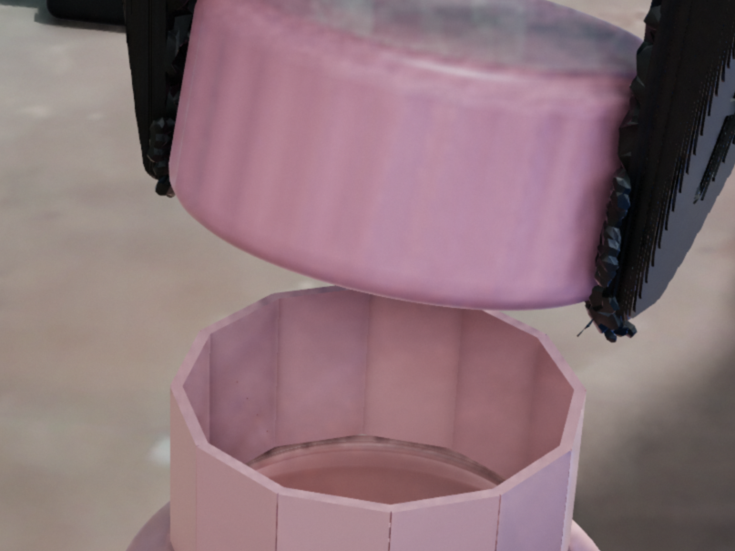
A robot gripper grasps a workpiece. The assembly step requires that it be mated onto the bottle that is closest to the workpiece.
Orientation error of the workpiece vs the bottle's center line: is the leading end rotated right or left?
left

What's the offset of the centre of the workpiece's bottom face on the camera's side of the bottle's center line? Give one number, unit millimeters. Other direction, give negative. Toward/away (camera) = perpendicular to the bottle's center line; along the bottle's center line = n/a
-6.5

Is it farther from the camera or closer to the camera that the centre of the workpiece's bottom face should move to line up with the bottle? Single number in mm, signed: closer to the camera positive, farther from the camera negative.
6.5

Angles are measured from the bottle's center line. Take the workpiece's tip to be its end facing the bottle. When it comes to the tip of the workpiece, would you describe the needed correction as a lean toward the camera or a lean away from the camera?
Away

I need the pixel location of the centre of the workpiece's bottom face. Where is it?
(398, 232)

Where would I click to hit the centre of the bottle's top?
(379, 387)

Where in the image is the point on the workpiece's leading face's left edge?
(172, 190)

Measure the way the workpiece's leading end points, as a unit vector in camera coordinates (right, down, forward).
[-0.19, 0.93, 0.31]

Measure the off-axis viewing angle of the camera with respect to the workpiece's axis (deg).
73°

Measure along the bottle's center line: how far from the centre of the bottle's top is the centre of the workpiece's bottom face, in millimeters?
16.9 mm

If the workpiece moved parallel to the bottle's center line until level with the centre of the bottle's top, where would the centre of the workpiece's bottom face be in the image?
(391, 357)
